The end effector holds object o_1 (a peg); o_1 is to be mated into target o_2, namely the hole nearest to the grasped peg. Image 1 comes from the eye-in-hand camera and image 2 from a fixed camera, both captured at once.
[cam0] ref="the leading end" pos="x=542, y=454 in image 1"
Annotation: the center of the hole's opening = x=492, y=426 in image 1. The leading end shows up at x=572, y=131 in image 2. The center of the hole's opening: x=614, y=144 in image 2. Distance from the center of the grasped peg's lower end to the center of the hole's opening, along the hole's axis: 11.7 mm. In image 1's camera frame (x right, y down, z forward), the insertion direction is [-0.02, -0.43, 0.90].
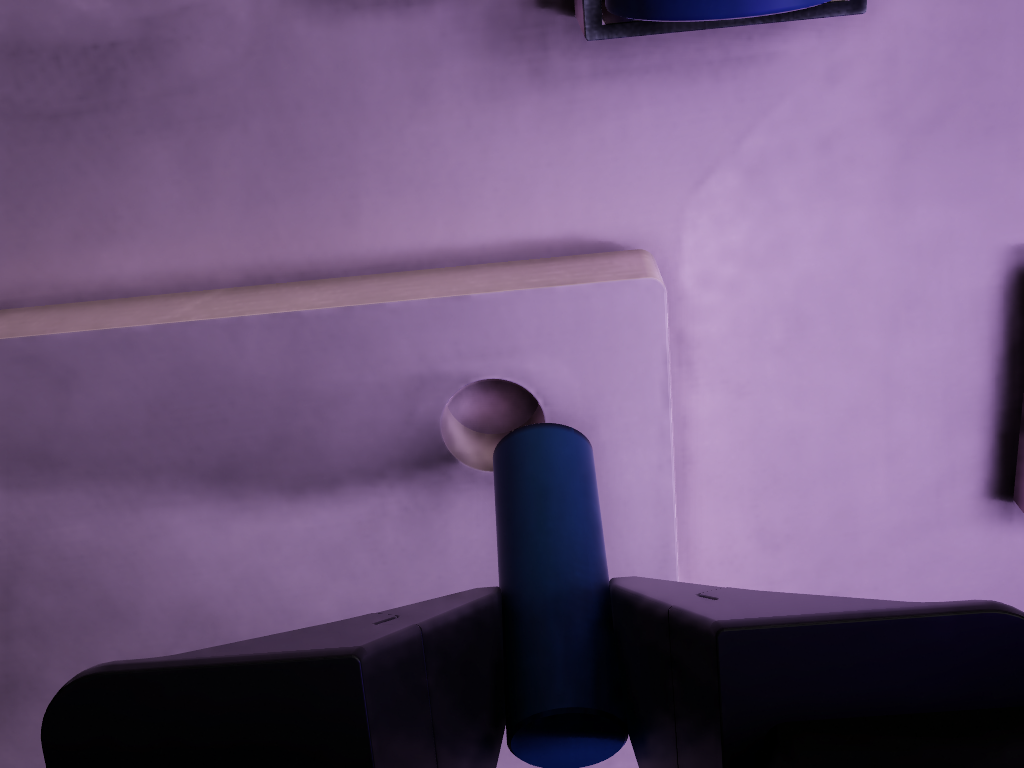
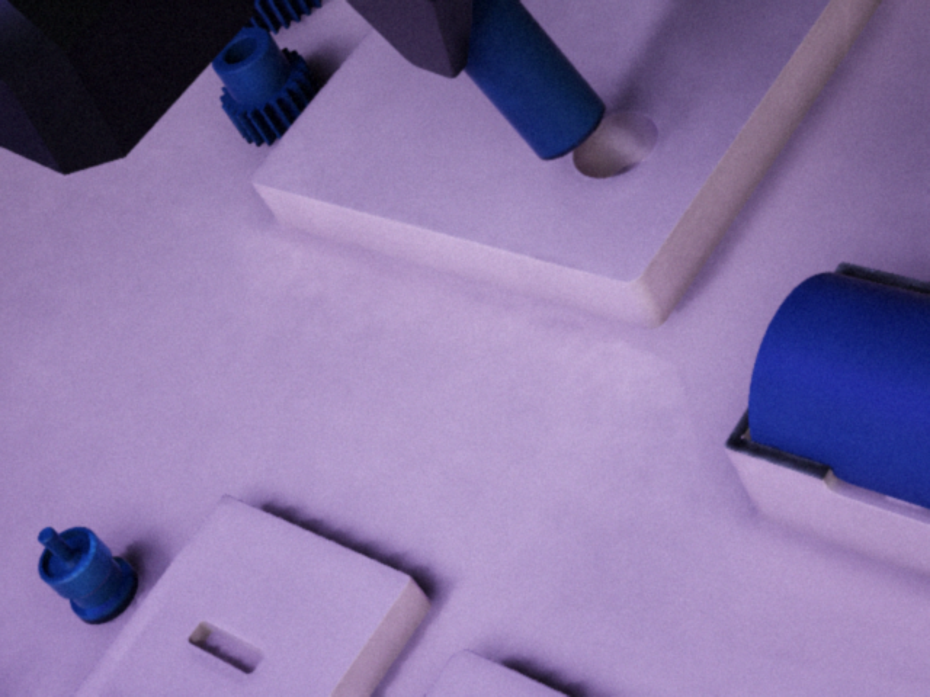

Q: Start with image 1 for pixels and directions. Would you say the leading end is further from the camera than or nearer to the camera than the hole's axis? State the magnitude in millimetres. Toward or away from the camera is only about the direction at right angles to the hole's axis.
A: Nearer, 0.6 mm
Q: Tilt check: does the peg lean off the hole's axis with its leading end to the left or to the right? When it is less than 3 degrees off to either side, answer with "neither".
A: neither
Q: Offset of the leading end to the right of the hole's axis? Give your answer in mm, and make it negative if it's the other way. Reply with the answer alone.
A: 7.9
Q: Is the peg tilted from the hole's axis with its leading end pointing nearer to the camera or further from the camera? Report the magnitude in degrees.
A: Nearer, 20.3 degrees
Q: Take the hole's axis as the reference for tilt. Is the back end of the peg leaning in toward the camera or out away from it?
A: away
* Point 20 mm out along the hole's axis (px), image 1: x=493, y=486
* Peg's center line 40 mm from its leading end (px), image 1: x=562, y=677
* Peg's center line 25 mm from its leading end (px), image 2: x=490, y=34
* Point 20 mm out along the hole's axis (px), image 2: x=578, y=70
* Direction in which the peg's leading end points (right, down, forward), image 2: [0.63, 0.65, 0.43]
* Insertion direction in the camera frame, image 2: [0.39, 0.61, 0.69]
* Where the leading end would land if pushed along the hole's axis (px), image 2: x=594, y=174
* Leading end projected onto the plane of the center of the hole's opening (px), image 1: x=539, y=420
